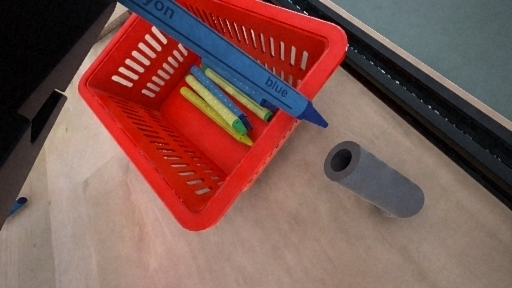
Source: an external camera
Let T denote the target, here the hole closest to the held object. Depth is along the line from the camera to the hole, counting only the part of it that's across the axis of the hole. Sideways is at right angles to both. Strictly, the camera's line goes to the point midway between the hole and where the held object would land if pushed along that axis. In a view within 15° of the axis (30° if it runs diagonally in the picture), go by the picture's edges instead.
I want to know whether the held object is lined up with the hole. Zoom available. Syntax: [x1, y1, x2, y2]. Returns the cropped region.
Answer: [240, 60, 380, 200]
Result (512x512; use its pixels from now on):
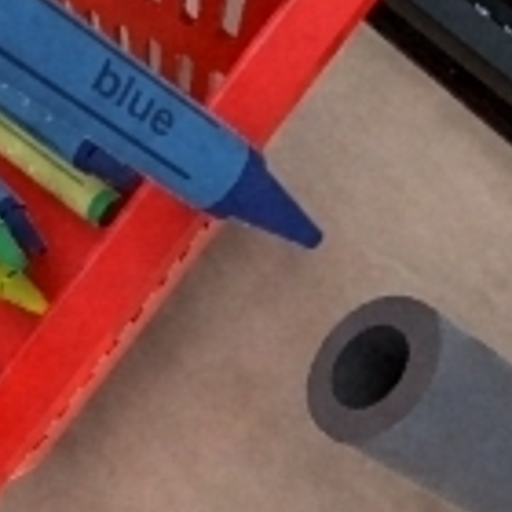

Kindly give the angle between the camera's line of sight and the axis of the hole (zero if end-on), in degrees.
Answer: 49

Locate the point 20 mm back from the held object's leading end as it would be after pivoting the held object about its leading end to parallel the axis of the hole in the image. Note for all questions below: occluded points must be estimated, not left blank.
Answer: (165, 137)

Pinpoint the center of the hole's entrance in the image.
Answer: (368, 366)

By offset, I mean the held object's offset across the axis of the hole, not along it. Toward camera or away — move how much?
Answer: 5 mm toward the camera.

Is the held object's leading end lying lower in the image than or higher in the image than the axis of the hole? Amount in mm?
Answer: 8 mm higher

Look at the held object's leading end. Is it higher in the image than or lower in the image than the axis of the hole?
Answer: higher

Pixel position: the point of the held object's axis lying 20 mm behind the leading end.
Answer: (169, 139)

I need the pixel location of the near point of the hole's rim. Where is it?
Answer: (395, 387)

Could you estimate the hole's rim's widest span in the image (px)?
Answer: 95

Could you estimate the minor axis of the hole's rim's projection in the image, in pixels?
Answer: 66

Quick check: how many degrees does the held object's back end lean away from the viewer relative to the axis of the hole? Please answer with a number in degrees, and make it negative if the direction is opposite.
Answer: -3

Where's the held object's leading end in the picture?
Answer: (317, 241)

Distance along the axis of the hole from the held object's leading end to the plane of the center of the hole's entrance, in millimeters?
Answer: 10 mm

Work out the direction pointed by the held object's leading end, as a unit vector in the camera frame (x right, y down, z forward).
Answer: [0.81, 0.44, 0.39]

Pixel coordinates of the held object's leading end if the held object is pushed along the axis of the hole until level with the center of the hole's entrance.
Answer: (384, 287)

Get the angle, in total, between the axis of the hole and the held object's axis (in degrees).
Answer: 3
